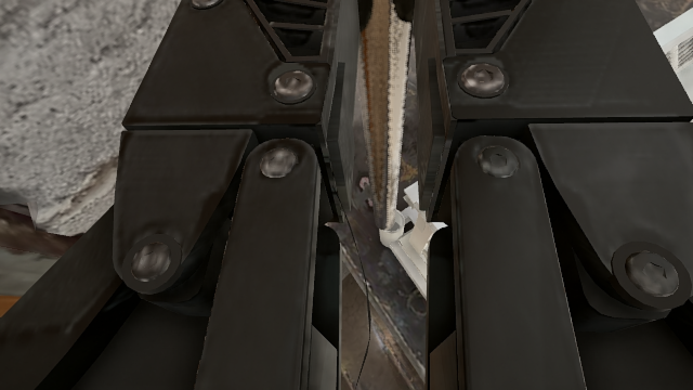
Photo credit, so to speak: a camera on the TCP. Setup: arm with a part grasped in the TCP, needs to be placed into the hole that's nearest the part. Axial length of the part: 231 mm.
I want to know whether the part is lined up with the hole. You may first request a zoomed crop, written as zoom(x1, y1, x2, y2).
zoom(330, 160, 440, 270)
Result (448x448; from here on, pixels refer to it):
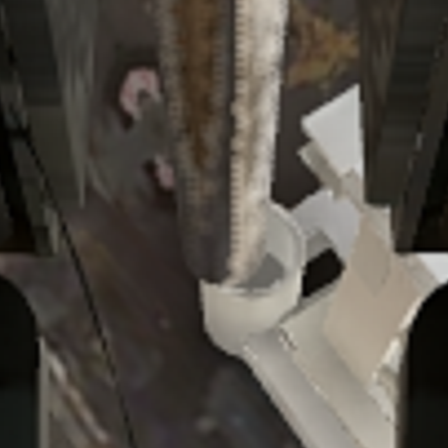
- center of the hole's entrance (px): x=251, y=249
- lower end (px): x=223, y=246
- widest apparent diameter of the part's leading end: 83 px
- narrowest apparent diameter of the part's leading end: 79 px
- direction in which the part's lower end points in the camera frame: [0.11, 0.32, 0.94]
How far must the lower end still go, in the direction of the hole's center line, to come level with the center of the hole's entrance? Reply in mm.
Hard to tell at this size: probably 0 to 18 mm. A closer look would help.
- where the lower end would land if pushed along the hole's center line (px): x=223, y=249
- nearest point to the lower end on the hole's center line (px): x=251, y=246
